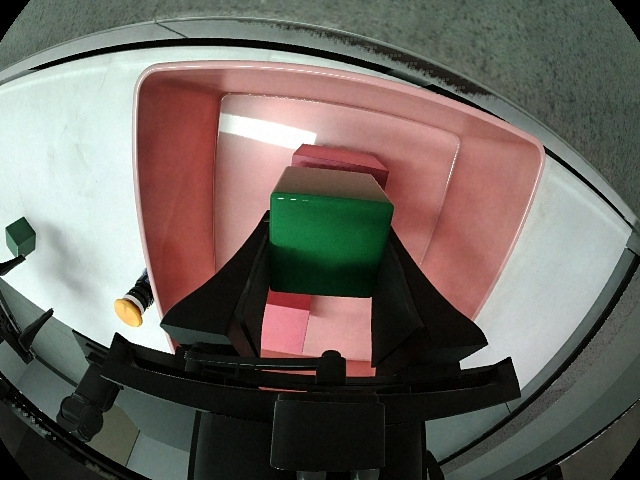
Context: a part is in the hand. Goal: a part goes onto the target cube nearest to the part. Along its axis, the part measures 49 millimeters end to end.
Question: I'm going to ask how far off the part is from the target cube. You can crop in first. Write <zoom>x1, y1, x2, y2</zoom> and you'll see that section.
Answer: <zoom>250, 120, 440, 310</zoom>
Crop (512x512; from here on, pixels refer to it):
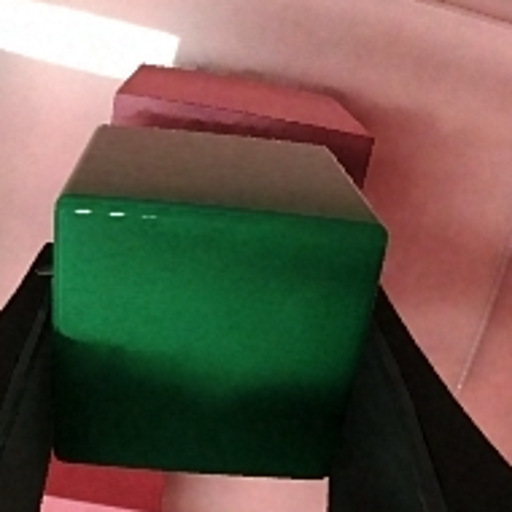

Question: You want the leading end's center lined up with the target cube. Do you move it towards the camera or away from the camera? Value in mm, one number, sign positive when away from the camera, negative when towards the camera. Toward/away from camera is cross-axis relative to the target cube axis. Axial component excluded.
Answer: +3

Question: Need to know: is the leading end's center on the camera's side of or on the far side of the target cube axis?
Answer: camera's side

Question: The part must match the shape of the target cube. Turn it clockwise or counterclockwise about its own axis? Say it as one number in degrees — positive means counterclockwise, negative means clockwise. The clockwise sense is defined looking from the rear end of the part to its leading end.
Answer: -4

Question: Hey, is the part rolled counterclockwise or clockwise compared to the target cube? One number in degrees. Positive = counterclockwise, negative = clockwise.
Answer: +4

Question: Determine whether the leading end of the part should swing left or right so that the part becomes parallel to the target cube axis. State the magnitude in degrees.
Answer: 1° right

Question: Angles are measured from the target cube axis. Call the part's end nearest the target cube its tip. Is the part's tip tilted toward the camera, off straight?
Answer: Yes.

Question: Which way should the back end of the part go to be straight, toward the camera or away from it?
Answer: Toward the camera, by 2°.
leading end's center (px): [202, 240]
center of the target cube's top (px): [224, 235]
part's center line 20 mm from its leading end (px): [204, 279]
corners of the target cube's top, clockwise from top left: [113, 89], [376, 136], [317, 362], [84, 327]
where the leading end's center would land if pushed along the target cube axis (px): [202, 222]
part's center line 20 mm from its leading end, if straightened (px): [202, 276]
